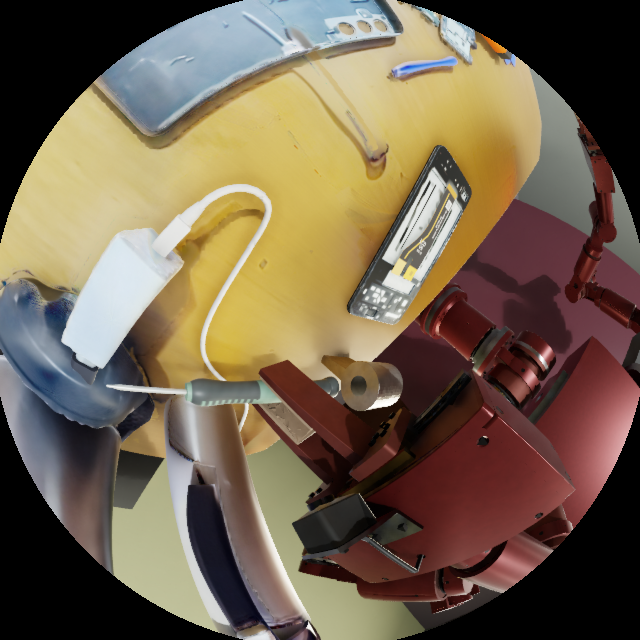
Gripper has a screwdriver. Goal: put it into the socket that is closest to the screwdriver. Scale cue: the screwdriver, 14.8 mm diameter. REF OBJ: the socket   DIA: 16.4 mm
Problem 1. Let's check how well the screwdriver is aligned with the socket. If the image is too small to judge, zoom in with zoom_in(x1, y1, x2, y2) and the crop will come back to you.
zoom_in(300, 350, 400, 450)
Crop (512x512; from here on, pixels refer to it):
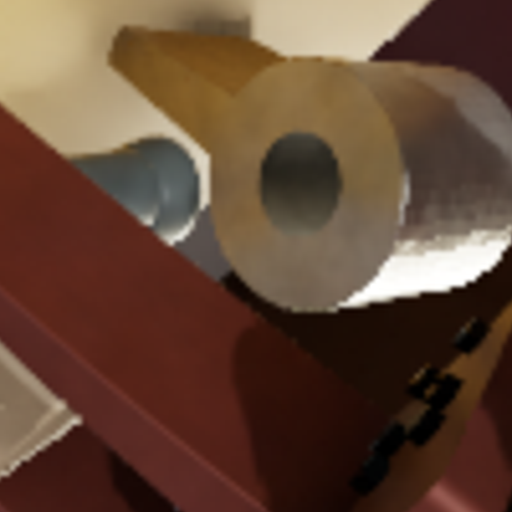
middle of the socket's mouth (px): (298, 184)
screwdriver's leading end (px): (171, 188)
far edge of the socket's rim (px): (258, 185)
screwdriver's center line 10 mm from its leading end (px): (118, 193)
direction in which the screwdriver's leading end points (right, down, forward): [0.72, 0.14, 0.68]
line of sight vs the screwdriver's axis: 43°
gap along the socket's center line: 26.6 mm
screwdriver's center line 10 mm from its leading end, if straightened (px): (115, 189)
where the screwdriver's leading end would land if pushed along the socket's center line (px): (297, 184)
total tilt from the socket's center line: 5°
